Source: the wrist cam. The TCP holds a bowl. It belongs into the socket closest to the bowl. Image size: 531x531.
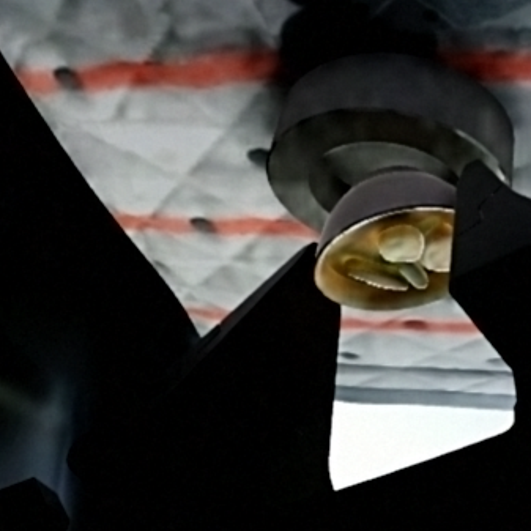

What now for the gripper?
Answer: Swing the bowl's tail end 17 deg left and 5 deg away from the camera, pivoting on its leading end. Shift the bowl 1.1 mm left and 6.2 mm away from the camera. Then push it straight in.
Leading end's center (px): (390, 194)
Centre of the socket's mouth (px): (386, 192)
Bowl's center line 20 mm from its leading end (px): (406, 263)
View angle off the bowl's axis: 53 deg
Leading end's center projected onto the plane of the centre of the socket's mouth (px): (393, 179)
